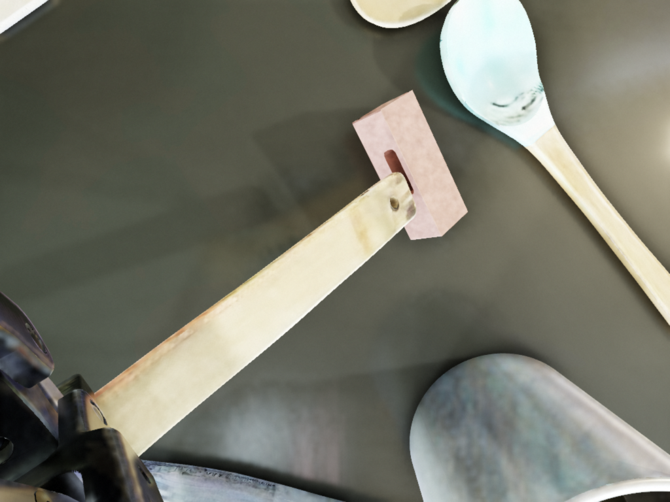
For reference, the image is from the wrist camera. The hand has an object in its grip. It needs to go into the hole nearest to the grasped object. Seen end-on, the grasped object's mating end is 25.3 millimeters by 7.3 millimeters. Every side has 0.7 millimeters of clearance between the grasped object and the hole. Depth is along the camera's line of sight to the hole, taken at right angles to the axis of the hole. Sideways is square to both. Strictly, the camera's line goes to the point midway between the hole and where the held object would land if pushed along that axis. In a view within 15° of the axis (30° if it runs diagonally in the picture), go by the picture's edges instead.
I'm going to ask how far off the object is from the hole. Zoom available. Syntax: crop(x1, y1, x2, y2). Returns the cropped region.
crop(220, 80, 500, 360)
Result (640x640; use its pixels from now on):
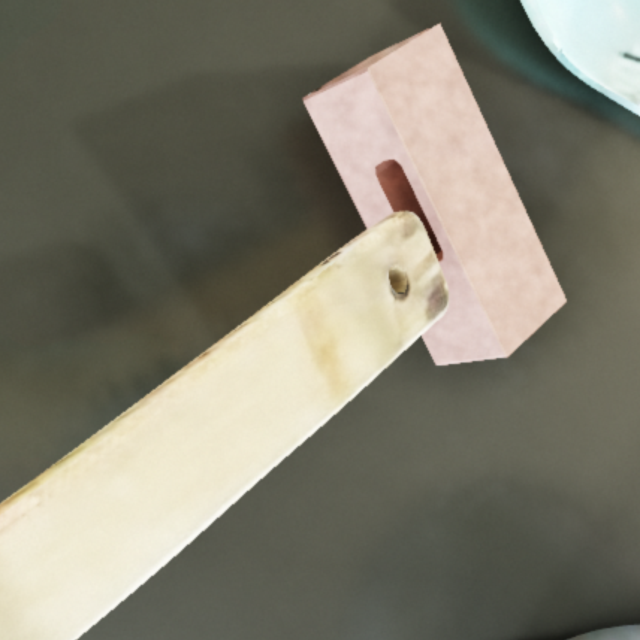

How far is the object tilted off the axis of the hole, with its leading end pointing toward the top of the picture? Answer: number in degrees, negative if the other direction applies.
-0.3

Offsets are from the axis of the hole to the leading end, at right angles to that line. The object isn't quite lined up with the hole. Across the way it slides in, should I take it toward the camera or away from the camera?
away

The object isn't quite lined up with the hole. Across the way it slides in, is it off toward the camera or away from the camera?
toward

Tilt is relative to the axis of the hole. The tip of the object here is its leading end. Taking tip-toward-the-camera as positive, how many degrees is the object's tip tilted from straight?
-10.2 degrees

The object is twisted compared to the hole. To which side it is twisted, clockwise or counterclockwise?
Clockwise

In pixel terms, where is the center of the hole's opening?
(409, 213)

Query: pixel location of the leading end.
(427, 256)

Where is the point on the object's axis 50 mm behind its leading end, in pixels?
(300, 358)

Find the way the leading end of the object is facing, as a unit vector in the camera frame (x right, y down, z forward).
[0.58, -0.47, 0.67]

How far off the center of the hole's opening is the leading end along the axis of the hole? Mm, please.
9.2 mm

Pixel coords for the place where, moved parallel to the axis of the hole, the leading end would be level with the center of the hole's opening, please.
(451, 237)

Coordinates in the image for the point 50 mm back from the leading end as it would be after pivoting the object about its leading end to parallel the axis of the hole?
(277, 376)
